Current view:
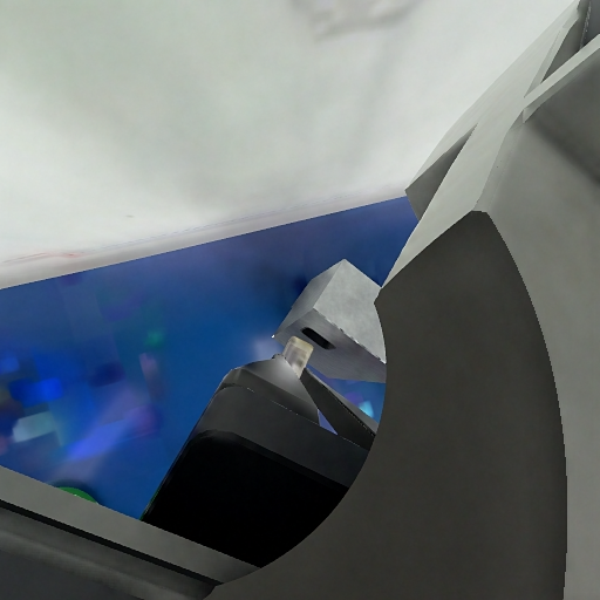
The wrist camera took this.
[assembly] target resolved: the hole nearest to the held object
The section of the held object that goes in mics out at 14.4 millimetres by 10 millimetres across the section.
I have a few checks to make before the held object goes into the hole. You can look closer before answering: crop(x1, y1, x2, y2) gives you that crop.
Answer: crop(260, 280, 380, 400)
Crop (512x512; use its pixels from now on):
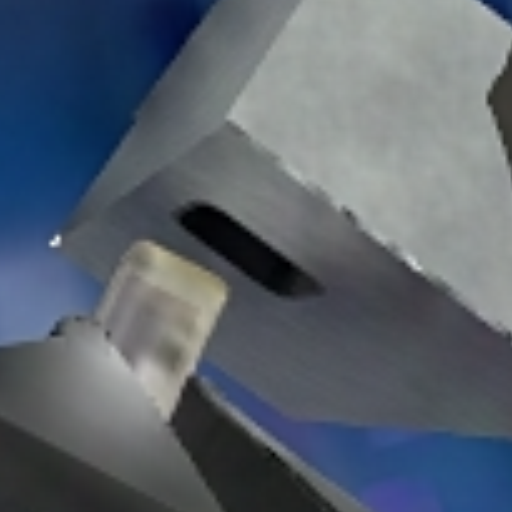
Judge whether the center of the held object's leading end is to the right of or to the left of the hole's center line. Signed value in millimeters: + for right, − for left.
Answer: -6.7
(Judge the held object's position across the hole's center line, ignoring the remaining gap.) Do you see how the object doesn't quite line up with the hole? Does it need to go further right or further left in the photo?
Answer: It needs to go further right.
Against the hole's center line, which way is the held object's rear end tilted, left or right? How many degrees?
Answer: right, 7 deg
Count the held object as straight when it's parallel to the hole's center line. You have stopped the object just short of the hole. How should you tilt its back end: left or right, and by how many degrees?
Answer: Left, 7°
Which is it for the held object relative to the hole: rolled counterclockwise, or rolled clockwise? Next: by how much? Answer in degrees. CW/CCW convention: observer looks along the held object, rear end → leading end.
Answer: counterclockwise, 7 deg
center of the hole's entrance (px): x=245, y=252
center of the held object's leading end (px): x=180, y=262
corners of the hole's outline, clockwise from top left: x=171, y=219, x=207, y=200, x=326, y=289, x=278, y=298
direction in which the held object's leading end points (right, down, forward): [0.42, -0.81, 0.42]
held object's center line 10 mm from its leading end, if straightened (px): x=139, y=327
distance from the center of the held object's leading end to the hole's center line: 6.8 mm
